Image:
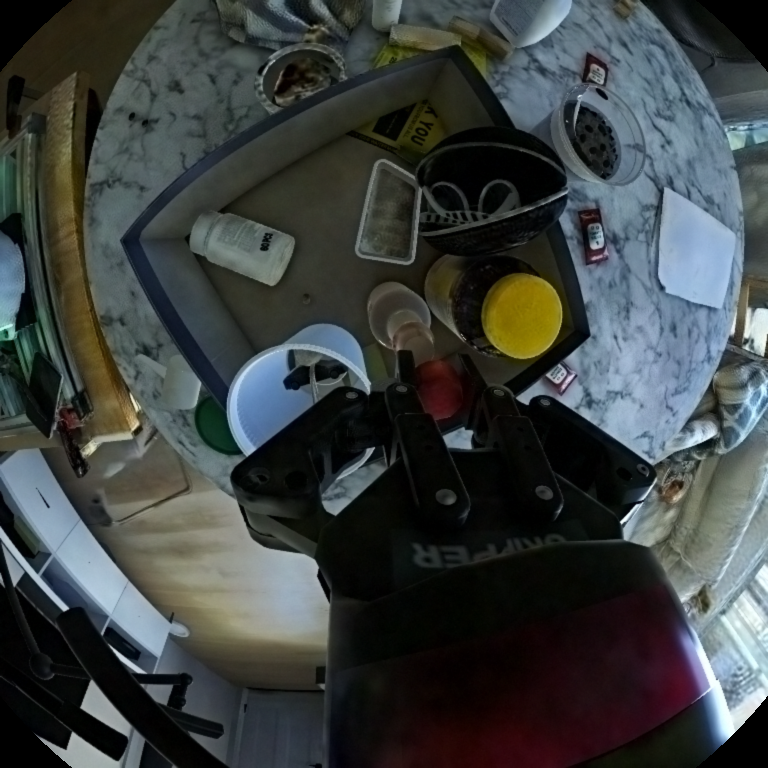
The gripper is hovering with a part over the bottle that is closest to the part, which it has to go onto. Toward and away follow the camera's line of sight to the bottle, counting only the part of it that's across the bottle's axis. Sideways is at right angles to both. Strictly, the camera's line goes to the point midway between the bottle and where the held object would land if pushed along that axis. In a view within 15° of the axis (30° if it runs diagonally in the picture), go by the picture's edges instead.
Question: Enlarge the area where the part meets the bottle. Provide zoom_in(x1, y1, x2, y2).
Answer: zoom_in(370, 310, 480, 420)
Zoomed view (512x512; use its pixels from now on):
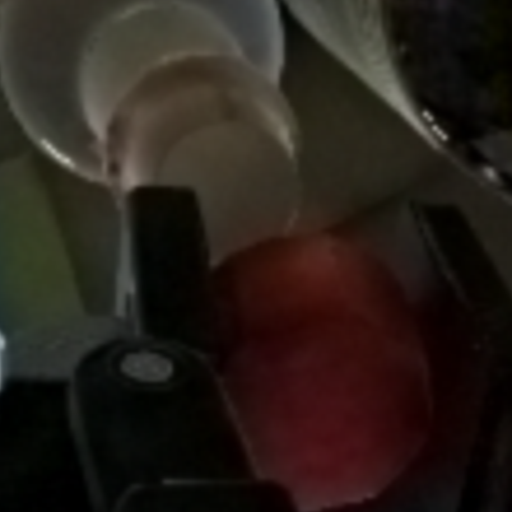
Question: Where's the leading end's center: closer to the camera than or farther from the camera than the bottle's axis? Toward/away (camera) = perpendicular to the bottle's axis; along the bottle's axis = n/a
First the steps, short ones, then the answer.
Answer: Leading end at [295, 333], bottle at [226, 193]
Gap along the axis ≈ 29.8 mm
Pushed straight on, it lands at [245, 243]
Its miss has a component of 52.5 px farther from the camera
Scale that way ≈ 7.79 px/mm
Offset = 52.5 / 7.79 = 6.7 mm
=> farther
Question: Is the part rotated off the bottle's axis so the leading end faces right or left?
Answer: right
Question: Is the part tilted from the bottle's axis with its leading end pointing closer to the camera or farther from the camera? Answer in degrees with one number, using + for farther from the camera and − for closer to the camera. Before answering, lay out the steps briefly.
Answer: If it were straight, the part would be seen about 25° from end-on
It's seen about 36° from end-on
Its tail end leans 36 - 25 = 11° farther from the camera, so its leading end points closer to the camera
=> -11
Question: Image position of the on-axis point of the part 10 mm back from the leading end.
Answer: [308, 391]
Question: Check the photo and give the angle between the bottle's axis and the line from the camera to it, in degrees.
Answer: 19°
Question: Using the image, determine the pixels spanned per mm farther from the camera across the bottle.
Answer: 7.9
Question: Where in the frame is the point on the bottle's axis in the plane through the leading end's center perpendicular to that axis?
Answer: [273, 276]
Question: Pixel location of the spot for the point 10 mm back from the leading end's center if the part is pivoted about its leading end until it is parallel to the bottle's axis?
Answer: [315, 370]
